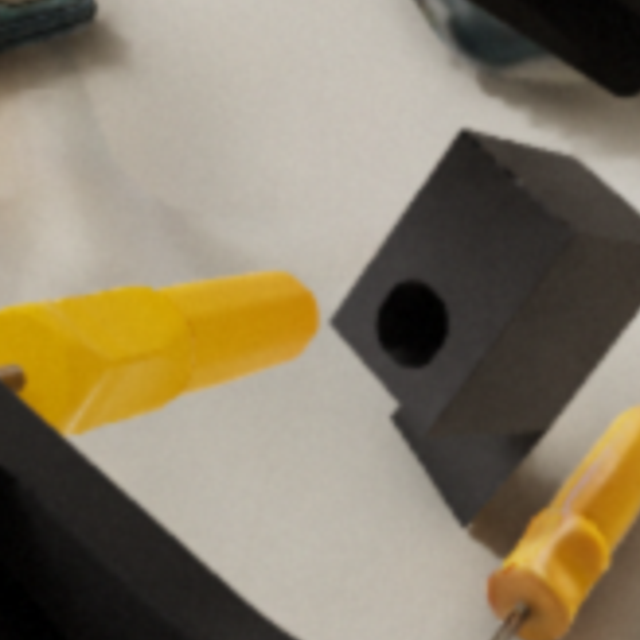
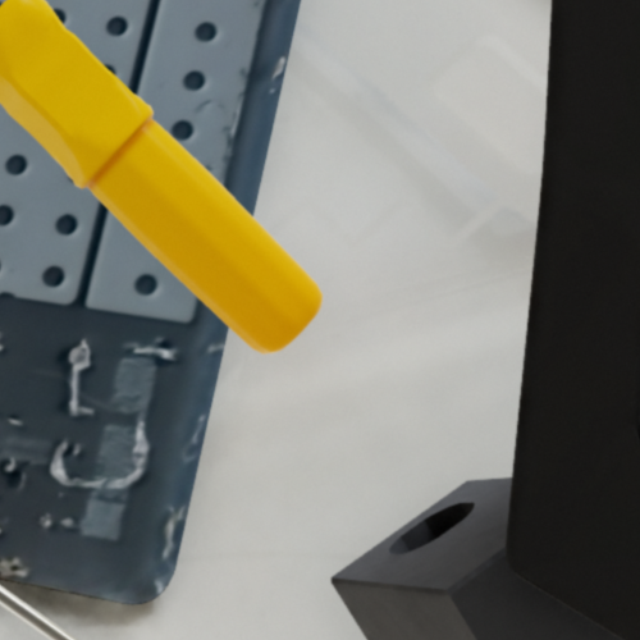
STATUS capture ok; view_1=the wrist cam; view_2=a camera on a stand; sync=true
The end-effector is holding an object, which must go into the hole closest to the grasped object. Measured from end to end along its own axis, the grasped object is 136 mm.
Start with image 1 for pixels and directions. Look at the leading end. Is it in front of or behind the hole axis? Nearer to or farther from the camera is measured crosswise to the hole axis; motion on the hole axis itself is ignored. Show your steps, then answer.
Image 1: leading end at (286, 314), hole at (411, 324)
Image 2: leading end at (298, 330), hole at (431, 528)
Let g be the gap along the axis, d the offset away from image 1's camera, and s the offset downward in image 1
s ≈ -0.3 mm
In image 1 it looks 15.6 mm out along the axis: 0.58 g + 0.81 d = 15.6
In image 2 it looks 29.3 mm out along the axis: 0.97 g + 0.19 d + 0.12 s = 29.3
Solving: g = 30.8 mm, d = -2.8 mm
So: in front
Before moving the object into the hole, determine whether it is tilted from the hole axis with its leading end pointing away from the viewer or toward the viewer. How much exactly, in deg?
13° away
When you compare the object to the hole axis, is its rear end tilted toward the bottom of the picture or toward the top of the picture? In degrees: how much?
8° down
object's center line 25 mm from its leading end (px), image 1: (174, 341)
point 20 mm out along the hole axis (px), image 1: (322, 319)
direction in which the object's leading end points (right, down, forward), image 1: [0.45, 0.04, 0.89]
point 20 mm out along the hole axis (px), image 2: (350, 396)
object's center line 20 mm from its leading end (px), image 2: (182, 215)
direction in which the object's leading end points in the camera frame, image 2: [0.71, 0.68, 0.19]
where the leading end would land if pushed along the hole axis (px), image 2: (425, 537)
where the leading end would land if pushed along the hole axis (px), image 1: (428, 322)
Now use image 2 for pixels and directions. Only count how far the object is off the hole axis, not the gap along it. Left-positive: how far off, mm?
1.2 mm
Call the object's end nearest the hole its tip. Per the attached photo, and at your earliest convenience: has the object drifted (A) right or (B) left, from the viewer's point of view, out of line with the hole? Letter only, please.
B
